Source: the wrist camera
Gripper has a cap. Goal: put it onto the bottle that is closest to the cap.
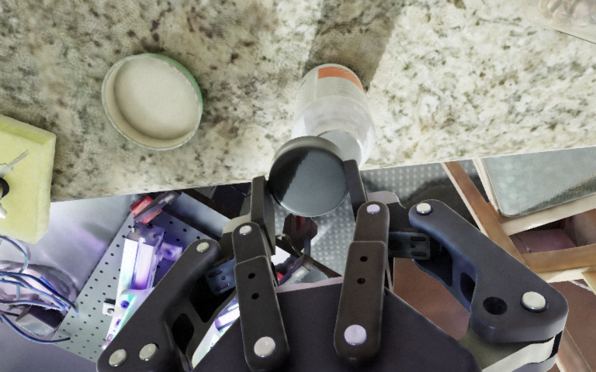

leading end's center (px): (309, 170)
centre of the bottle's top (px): (334, 156)
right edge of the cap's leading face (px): (348, 169)
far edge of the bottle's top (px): (334, 181)
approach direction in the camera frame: [0.04, -0.51, 0.86]
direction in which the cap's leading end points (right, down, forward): [0.03, -0.51, 0.86]
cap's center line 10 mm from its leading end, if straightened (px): (308, 180)
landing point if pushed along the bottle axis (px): (309, 158)
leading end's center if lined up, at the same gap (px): (335, 168)
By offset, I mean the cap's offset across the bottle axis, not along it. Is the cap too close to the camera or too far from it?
Too far
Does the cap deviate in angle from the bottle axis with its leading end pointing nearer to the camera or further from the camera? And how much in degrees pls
0.0 deg
